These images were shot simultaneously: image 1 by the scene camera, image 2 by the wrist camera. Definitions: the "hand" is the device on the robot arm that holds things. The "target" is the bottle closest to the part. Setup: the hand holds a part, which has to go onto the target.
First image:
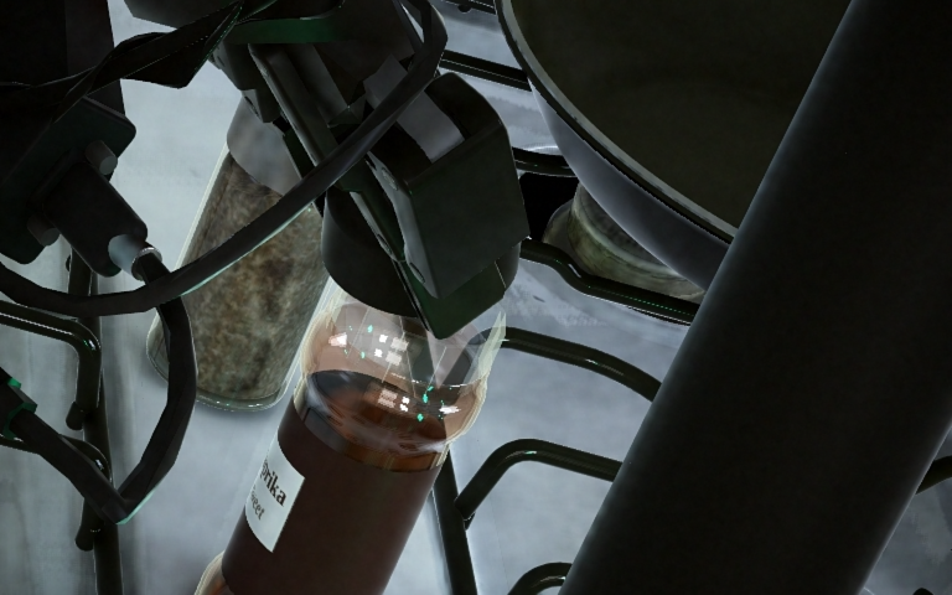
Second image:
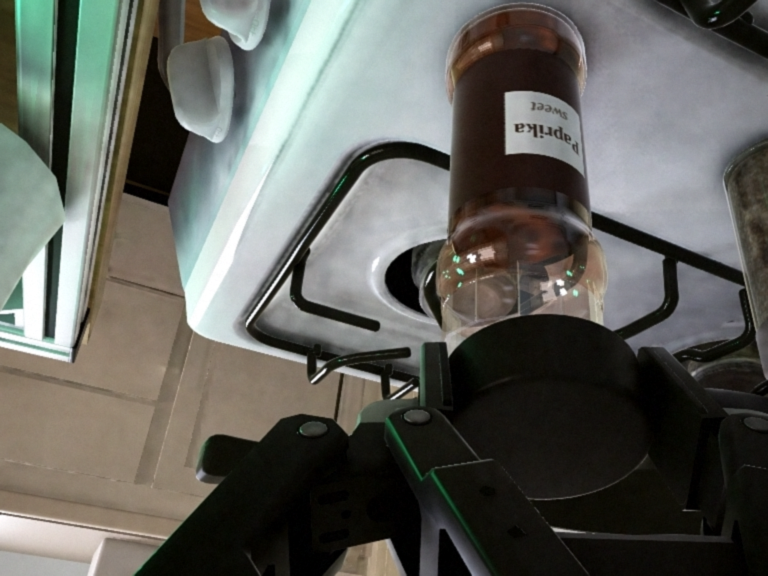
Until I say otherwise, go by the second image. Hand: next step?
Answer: Tilt the part's tail end 4° left and 18° away from the camera, pivoting on its leading end. Move the part 4 mm left and 5 mm away from the camera. Then push it straight on.

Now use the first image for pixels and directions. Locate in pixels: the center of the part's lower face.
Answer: (419, 253)

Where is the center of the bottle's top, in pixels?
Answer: (426, 296)

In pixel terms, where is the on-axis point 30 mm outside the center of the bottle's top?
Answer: (470, 200)

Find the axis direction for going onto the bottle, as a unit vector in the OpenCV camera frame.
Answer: [-0.36, 0.80, 0.48]

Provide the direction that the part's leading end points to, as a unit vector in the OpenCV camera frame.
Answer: [-0.10, 0.75, 0.65]

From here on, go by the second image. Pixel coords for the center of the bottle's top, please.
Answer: (521, 351)

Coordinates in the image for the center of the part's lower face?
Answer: (538, 383)

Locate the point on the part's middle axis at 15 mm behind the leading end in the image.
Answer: (544, 431)

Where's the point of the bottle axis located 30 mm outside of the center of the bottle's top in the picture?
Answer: (523, 460)

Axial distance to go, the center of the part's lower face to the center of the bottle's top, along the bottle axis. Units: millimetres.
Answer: 11 mm

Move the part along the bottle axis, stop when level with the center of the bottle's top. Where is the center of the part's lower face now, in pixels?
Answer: (536, 344)

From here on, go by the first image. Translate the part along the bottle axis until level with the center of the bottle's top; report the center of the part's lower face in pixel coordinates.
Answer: (403, 289)
